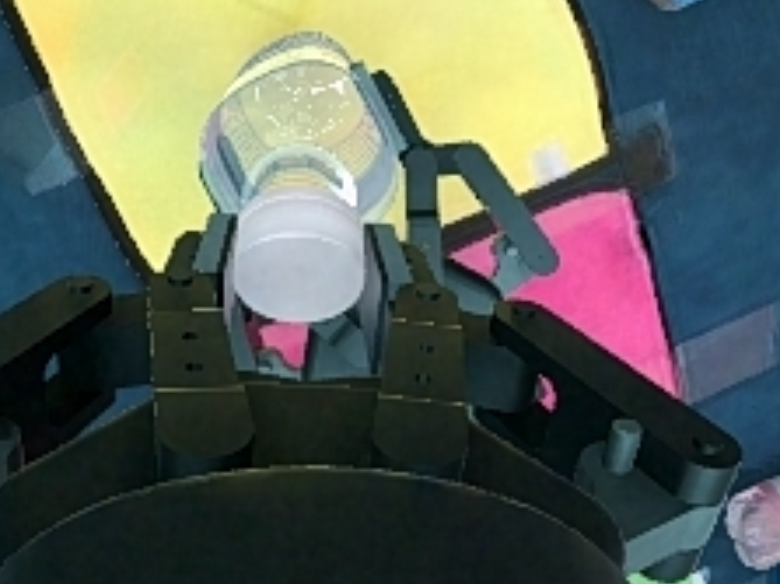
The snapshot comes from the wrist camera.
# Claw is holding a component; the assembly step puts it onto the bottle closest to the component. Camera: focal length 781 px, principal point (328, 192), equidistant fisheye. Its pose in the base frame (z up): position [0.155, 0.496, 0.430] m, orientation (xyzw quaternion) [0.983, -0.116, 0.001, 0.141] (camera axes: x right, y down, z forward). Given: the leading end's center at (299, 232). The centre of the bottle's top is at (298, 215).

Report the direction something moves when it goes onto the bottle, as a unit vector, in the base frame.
[0.00, 0.00, -1.00]
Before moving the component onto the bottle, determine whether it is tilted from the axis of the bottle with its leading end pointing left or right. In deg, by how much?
1 degree right
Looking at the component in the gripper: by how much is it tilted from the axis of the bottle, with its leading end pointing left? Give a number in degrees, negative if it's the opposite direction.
-1
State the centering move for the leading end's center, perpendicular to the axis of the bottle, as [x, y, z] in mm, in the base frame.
[0.0, 2.0, 0.0]
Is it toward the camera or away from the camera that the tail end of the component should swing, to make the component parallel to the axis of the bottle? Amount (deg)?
25 degrees toward
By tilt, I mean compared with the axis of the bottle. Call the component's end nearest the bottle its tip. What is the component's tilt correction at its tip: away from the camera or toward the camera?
The tip needs 25° away from the camera.
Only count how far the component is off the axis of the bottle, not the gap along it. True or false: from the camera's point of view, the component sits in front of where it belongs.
False
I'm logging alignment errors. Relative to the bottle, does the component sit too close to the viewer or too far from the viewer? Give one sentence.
It sits too far from the viewer.
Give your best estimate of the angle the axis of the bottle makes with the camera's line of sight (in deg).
18
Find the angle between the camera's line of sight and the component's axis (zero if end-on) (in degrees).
45
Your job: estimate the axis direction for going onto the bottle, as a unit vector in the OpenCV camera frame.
[-0.03, -0.28, 0.96]
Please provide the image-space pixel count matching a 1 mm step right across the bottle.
3.9
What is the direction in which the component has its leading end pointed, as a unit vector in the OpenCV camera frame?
[-0.01, -0.66, 0.75]
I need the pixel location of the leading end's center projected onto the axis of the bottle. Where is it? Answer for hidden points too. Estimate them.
(298, 225)
